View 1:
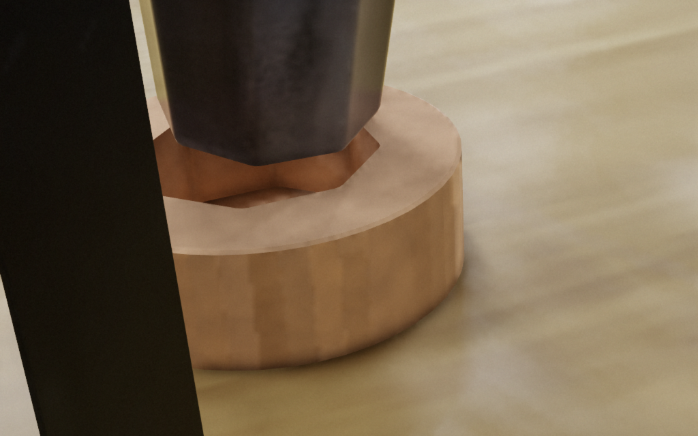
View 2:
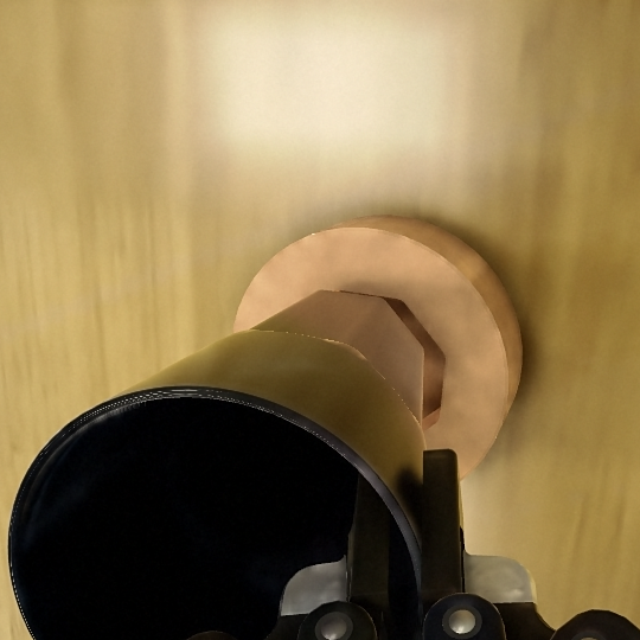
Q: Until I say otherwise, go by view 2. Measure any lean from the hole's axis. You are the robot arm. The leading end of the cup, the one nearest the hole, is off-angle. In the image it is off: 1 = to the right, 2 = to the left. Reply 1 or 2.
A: 2
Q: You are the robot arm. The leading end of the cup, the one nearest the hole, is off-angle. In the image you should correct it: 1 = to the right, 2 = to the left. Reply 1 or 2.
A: 1
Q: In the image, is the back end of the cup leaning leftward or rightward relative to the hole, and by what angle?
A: Rightward, 10°
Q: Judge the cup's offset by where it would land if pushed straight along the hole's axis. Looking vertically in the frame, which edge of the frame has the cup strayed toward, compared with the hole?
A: The top edge
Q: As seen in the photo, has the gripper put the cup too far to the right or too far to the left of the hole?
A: It has put it too far to the left.
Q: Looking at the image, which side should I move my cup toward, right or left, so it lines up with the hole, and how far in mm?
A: Right, 2.9 mm
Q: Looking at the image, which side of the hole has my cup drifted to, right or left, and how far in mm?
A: Left, 2.9 mm
